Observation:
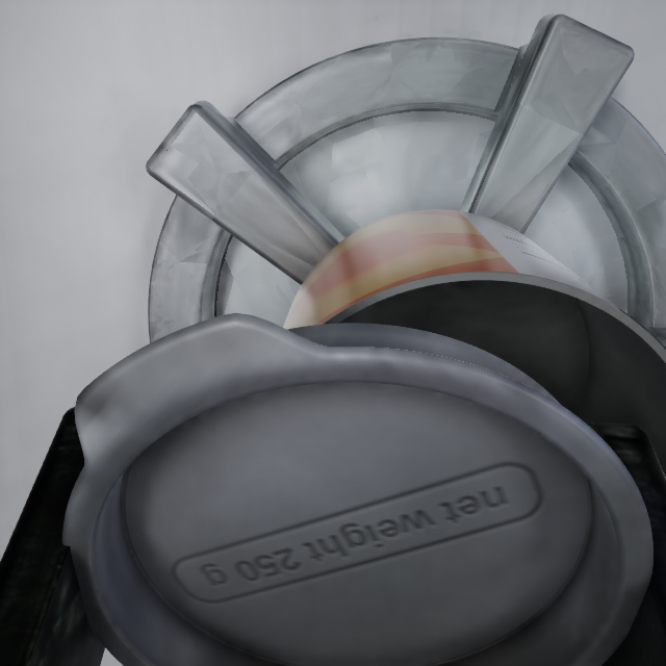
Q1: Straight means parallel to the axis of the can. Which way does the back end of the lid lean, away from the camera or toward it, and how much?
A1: Away from the camera, 13 degrees.
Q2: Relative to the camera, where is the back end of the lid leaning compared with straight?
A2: Away from the camera
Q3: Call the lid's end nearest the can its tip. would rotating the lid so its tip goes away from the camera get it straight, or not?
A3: yes
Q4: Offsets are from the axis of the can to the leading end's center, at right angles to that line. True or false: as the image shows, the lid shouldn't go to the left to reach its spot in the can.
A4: True
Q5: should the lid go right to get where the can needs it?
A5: yes
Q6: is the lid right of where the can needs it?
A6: no
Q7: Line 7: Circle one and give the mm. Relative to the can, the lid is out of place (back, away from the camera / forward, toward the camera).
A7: Forward, toward the camera, 2.8 mm
